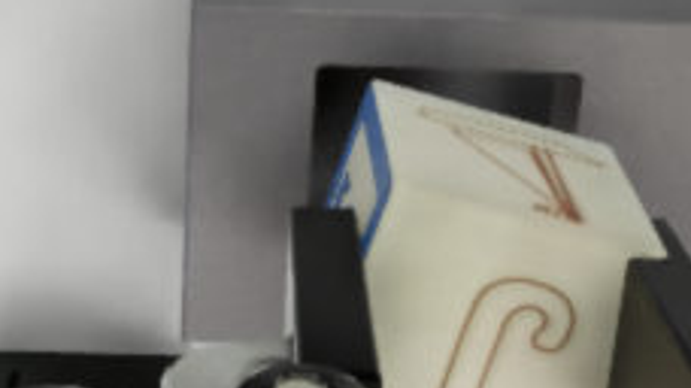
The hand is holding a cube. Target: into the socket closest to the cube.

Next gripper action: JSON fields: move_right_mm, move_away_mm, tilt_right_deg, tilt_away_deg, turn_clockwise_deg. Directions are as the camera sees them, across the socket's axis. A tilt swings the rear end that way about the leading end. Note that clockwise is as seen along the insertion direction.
{"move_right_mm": -0.1, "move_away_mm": -0.3, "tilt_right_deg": 1, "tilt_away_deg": -1, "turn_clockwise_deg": -15}
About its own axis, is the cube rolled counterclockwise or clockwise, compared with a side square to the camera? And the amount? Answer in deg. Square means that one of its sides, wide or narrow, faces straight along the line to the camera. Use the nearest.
Clockwise, 34°
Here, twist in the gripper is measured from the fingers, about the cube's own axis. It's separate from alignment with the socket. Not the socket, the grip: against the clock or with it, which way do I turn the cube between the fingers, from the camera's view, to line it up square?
against
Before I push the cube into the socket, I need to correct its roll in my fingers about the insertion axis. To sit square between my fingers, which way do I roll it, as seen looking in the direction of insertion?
Counterclockwise
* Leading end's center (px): (448, 218)
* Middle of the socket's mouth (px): (438, 189)
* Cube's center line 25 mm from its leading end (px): (476, 321)
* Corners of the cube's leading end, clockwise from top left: (370, 75), (612, 144), (520, 351), (292, 289)
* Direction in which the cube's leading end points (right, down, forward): [0.05, -0.42, 0.91]
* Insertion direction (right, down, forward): [0.04, -0.40, 0.91]
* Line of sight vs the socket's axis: 25°
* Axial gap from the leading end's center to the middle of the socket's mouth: 8.2 mm
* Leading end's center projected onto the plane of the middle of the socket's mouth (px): (439, 191)
